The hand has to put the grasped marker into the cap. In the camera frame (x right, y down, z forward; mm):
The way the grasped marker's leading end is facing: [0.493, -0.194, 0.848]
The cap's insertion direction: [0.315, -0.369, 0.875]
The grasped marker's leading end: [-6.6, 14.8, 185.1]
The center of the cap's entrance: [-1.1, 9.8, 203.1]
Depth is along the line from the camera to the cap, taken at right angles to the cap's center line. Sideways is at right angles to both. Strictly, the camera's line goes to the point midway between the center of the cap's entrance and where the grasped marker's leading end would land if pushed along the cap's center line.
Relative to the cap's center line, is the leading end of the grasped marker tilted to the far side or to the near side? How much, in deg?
far side, 0.9°

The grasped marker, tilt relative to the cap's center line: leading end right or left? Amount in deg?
right, 14.4°

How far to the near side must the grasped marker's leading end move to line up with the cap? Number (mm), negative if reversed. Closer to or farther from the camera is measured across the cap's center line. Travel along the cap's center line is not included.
-2.3
